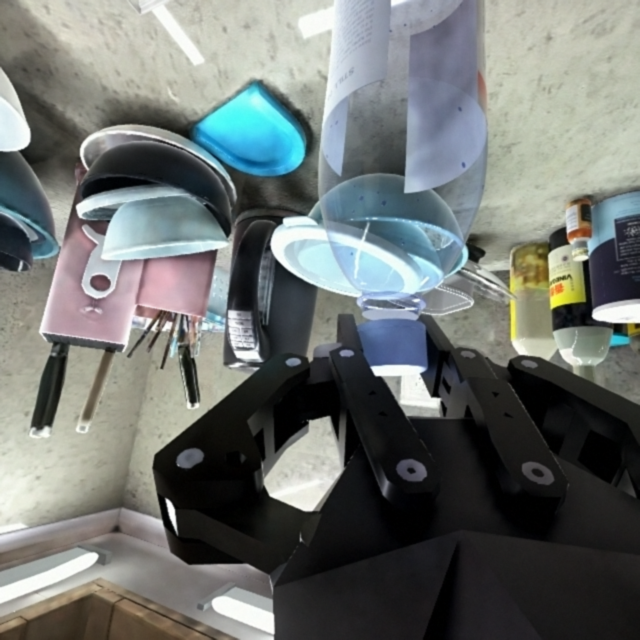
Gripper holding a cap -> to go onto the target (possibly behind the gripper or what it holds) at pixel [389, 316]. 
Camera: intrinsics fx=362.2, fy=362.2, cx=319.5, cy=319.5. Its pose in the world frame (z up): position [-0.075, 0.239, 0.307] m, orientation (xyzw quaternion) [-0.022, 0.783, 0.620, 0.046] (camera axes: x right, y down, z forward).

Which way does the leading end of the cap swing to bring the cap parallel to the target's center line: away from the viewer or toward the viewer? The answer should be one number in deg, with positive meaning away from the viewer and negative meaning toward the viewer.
-3
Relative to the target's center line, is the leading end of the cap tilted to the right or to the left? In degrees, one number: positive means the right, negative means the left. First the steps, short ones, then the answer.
Leading end at (389, 328)
10 mm back along its center line: (390, 351)
If it were straight, that would be at (388, 351)
The difference has a component of 2.5 px to the right
At about 2.39 px/mm, that's 2.5 / 2.39 = 1.0 mm
Its tail end leans asin(1.0 / 10) = 6° that way, so its leading end points to the left
=> -6
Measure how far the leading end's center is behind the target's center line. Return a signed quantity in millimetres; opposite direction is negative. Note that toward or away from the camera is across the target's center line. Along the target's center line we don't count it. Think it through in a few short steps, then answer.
Leading end at (389, 328), target at (389, 316)
Gap along the axis ≈ 6.4 mm
Pushed straight on, it lands at (390, 314)
Its miss has a component of 2.1 px toward the viewer
Scale that way ≈ 0.57 px/mm
Offset = 2.1 / 0.57 = 3.7 mm
=> -3.7
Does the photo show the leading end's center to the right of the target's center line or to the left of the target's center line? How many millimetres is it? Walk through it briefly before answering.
Leading end at (389, 328), target at (389, 316)
Gap along the axis ≈ 6.4 mm
Pushed straight on, it lands at (390, 314)
Its miss has a component of 0.3 px to the right
Scale that way ≈ 2.3 px/mm
Offset = 0.3 / 2.3 = 0.1 mm
=> right, 0.1 mm
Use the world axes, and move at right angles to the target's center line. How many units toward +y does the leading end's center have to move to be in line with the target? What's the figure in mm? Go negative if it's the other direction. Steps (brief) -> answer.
Move to the right ≈ -0.1 mm, along [-0.99, -0.15, 0.00]
Move away from the viewer ≈ 3.6 mm, along [-0.15, 0.99, 0.00]
y: -0.1 × -0.15 + 3.6 × 0.99 = 3.6 mm
=> 3.6
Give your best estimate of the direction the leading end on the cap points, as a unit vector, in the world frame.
[0.10, 0.06, -0.99]
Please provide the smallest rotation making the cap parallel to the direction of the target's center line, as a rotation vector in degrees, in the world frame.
[-4, 6, 0]
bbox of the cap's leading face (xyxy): [354, 318, 425, 337]
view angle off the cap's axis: 75°
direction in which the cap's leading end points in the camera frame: [0.00, -0.96, 0.29]
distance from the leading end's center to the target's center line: 3.6 mm
